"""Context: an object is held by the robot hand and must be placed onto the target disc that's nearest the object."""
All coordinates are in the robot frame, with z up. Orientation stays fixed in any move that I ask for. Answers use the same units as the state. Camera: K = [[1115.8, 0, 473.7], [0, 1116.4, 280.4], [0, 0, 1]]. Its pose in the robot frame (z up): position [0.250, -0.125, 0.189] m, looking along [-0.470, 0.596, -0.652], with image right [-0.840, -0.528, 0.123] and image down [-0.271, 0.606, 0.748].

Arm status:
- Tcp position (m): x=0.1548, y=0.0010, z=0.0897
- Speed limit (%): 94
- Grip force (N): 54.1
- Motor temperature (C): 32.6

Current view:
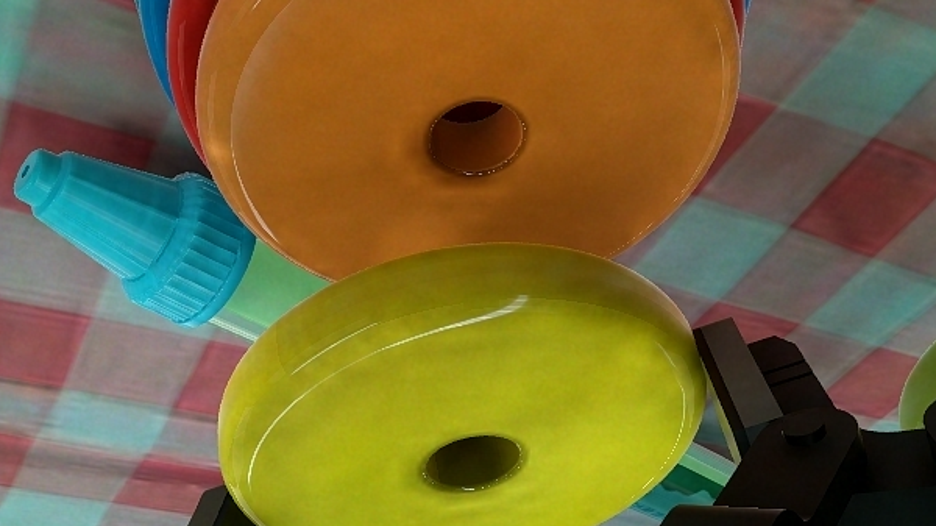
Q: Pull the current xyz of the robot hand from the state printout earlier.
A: x=0.1548, y=0.0010, z=0.0897
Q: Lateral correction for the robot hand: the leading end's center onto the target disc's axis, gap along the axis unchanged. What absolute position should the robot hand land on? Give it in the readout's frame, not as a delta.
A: x=0.1641, y=-0.0259, z=0.0897
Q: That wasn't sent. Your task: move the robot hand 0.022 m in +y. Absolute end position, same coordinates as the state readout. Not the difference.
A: x=0.1548, y=0.0230, z=0.0897
